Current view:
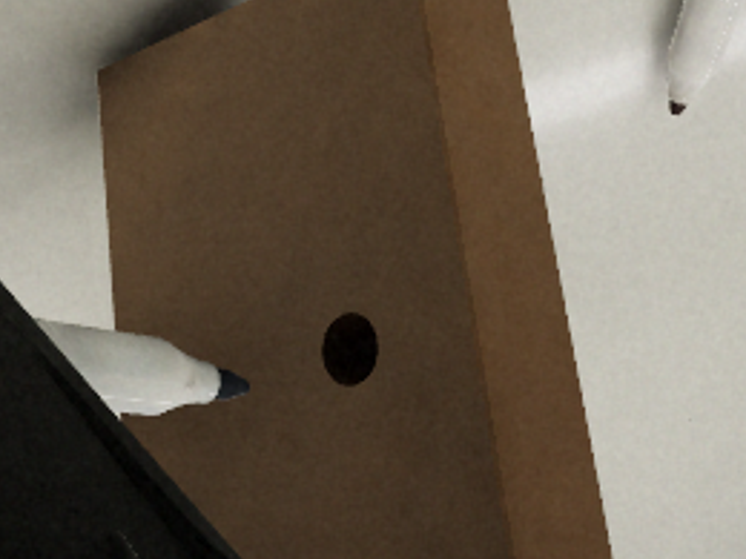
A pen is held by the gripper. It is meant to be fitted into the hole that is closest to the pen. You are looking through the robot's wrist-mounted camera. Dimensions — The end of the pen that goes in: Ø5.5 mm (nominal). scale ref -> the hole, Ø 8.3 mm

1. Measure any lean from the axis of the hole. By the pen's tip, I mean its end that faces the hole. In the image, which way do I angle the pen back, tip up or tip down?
Tip down

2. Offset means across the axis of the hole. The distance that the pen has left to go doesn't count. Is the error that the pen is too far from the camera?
Yes

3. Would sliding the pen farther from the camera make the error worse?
Yes

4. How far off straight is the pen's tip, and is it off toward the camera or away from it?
3°, away from the camera

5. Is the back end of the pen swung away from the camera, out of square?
No

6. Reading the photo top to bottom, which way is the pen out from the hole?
Toward the bottom
